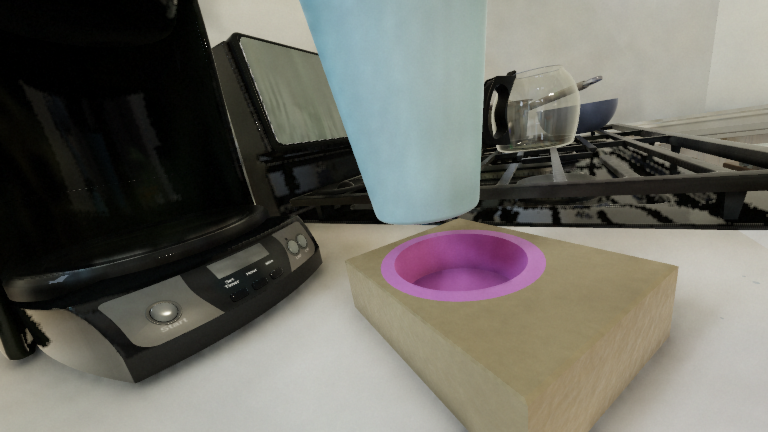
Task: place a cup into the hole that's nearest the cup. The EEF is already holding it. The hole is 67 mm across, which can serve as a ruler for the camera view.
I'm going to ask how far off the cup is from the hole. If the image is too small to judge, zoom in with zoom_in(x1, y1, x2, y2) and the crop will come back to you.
zoom_in(250, 0, 660, 410)
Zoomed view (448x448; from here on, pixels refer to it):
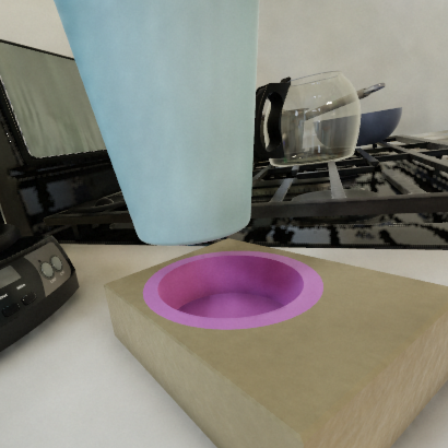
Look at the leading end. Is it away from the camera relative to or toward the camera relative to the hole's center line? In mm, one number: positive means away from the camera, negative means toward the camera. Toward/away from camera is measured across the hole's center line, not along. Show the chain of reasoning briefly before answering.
Leading end at [192, 228], hole at [225, 280]
Gap along the axis ≈ 25.3 mm
Pushed straight in, it lands at [198, 274]
Its miss has a component of 8.0 px away from the camera
Scale that way ≈ 0.83 px/mm
Offset = 8.0 / 0.83 = 9.6 mm
Answer: 9.6
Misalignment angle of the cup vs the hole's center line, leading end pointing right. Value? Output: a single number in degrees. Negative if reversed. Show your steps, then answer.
Leading end at [192, 228]
50 mm back along its center line: [176, 124]
If it were straight, that would be at [179, 124]
The difference has a component of 3.1 px left
At about 2.21 px/mm, that's 3.1 / 2.21 = 1.4 mm
Its back end leans asin(1.4 / 50) = 2° that way, so its leading end points right
Answer: 2
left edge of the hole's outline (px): [158, 285]
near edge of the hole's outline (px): [234, 318]
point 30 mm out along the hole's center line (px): [219, 220]
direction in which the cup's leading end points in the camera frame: [0.19, 0.95, 0.26]
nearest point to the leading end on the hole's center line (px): [220, 230]
